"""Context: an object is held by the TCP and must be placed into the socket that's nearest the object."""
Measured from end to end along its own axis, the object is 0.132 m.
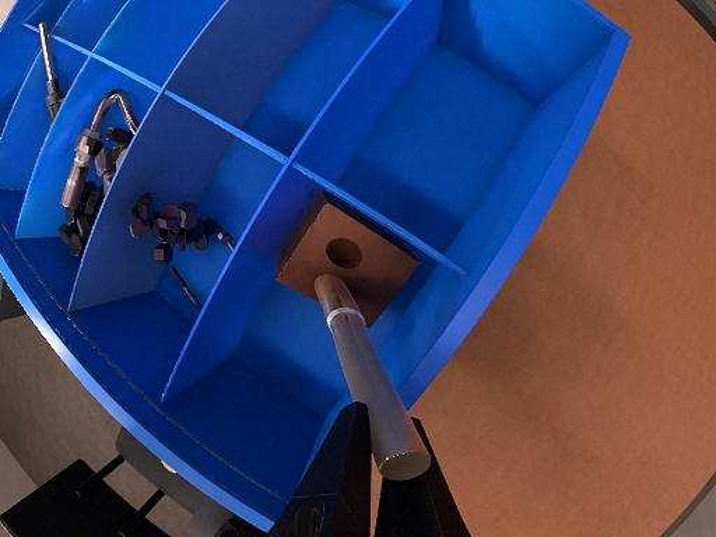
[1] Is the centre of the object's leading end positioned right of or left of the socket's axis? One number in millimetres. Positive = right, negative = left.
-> -14.5

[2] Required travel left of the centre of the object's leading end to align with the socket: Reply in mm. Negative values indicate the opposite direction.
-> -14.5

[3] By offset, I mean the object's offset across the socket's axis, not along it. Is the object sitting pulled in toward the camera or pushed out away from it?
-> Pushed out away from the camera, 14.6 mm.

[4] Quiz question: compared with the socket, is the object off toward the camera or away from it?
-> Away from it

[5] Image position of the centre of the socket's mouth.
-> (344, 253)

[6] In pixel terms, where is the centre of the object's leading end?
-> (330, 285)

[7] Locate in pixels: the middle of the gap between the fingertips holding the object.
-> (375, 412)

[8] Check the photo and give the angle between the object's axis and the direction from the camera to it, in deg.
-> 26 degrees

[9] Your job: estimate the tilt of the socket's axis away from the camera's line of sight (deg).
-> 23 degrees

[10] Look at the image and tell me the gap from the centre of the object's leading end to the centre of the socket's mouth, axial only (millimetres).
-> 7.1 mm

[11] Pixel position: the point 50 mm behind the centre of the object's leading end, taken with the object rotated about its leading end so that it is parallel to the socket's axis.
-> (341, 331)

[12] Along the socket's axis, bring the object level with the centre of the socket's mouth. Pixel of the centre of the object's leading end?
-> (328, 280)
